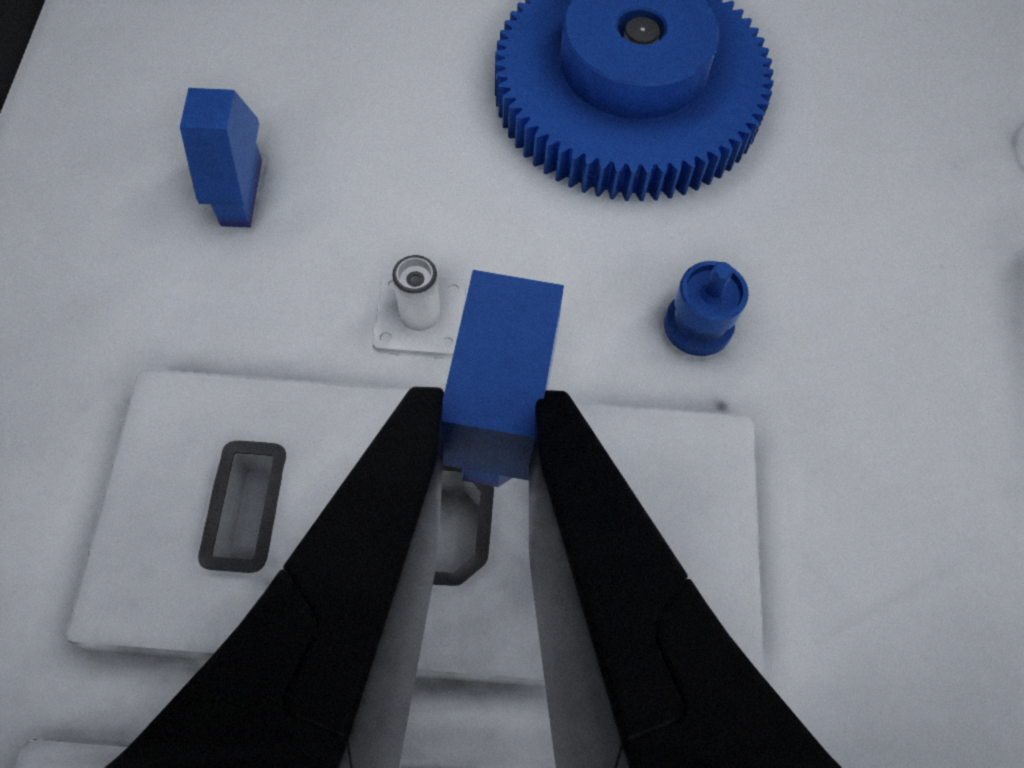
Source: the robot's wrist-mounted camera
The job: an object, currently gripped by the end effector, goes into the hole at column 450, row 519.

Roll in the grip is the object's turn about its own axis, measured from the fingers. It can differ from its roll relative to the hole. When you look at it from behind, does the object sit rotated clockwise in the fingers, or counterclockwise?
clockwise

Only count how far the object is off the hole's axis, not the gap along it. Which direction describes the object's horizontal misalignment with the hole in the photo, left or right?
Right

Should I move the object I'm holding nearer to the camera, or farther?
I should move it nearer.

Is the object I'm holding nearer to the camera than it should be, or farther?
It's farther than it should be.

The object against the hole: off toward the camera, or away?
away

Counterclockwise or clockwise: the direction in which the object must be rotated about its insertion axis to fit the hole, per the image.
counterclockwise

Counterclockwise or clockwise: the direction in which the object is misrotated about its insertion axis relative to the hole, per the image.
clockwise
